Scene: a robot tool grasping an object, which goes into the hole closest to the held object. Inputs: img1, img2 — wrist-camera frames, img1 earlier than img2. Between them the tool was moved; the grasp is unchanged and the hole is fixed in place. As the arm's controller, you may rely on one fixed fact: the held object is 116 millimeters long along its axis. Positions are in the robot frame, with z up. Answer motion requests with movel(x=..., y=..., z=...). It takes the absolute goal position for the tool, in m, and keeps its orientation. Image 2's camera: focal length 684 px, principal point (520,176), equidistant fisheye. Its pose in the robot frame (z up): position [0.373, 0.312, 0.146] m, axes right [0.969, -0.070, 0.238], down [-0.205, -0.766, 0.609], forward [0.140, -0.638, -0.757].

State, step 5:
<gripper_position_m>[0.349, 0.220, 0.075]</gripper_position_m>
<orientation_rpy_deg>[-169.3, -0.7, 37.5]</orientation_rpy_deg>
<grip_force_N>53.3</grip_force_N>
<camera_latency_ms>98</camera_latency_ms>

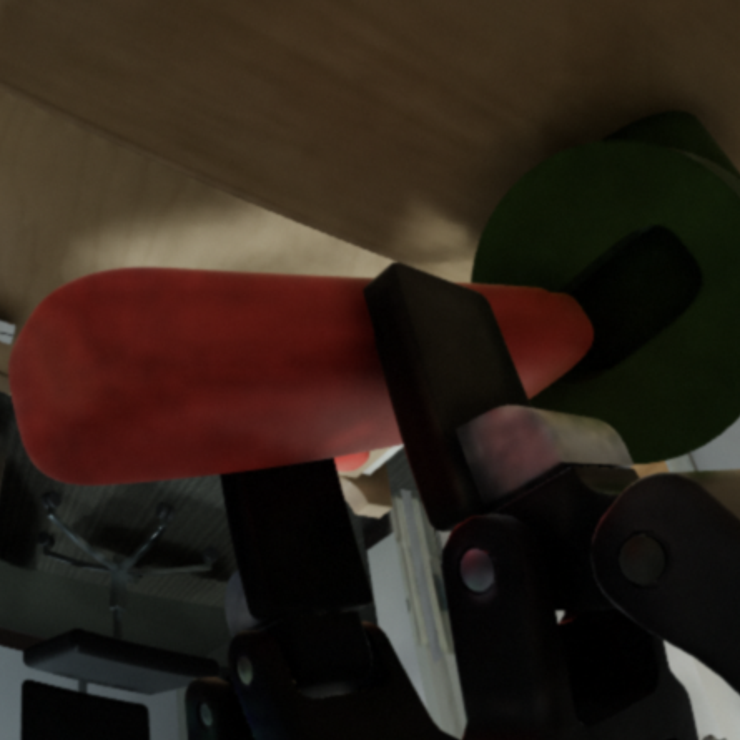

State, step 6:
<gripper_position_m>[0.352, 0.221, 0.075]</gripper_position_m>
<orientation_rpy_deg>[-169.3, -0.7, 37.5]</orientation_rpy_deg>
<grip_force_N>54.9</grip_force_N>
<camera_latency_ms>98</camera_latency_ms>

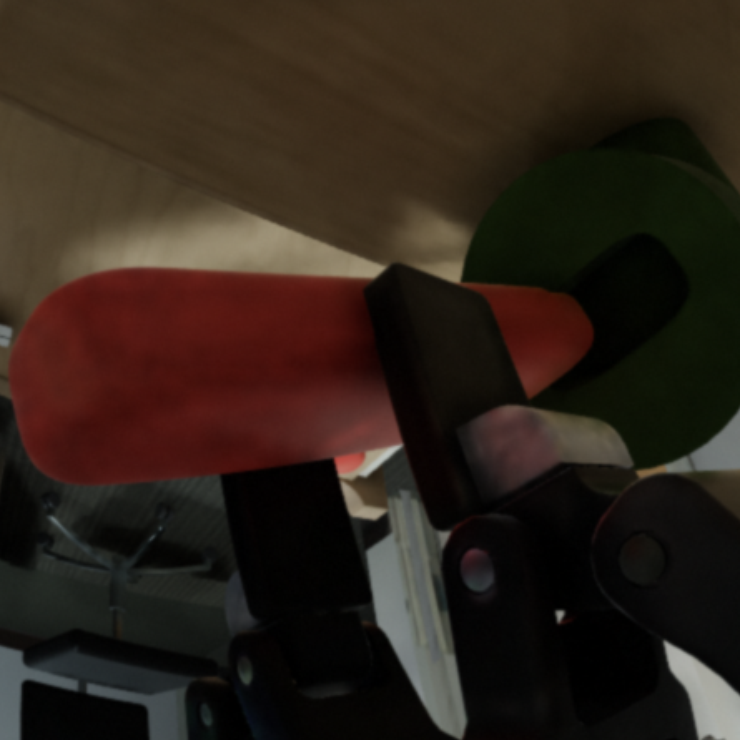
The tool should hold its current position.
movel(x=0.352, y=0.221, z=0.075)
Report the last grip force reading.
54.9 N
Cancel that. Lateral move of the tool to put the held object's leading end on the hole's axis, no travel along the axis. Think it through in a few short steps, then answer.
Now at [0.352, 0.221, 0.075]
Move by [0.017, 0.013, 0.003]
x: 0.352 + 0.017 = 0.369
y: 0.221 + 0.013 = 0.234
z: 0.075 + 0.003 = 0.078
Final answer: movel(x=0.369, y=0.234, z=0.078)
